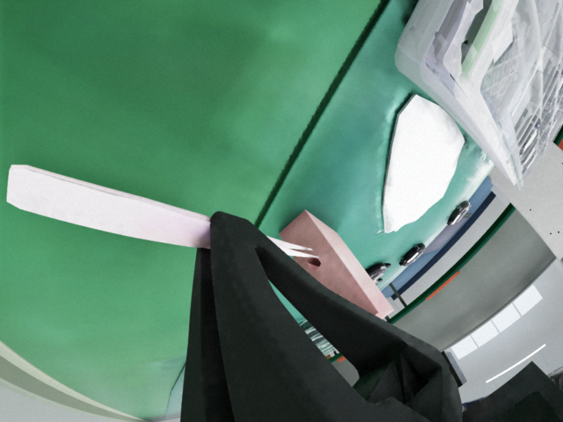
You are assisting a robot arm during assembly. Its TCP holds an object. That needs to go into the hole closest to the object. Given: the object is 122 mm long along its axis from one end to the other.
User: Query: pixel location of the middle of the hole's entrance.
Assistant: (313, 262)

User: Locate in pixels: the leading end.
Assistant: (315, 253)

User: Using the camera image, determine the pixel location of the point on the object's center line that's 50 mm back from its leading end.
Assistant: (244, 241)

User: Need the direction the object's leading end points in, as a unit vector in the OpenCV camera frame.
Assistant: [0.59, 0.22, 0.78]

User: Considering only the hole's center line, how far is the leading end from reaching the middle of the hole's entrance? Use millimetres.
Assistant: 1.0 mm

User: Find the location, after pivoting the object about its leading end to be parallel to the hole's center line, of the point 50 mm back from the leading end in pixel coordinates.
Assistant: (251, 223)

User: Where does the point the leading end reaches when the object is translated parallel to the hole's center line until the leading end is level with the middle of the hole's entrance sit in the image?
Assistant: (316, 254)

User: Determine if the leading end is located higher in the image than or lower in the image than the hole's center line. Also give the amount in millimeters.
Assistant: Higher, 4.6 mm

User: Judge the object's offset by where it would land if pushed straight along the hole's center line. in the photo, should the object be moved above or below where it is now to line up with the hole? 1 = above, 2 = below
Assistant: 2

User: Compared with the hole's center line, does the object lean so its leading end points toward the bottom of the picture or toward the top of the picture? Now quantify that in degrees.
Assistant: Up, 7°

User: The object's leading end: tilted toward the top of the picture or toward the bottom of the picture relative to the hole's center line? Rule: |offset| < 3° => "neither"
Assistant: Up
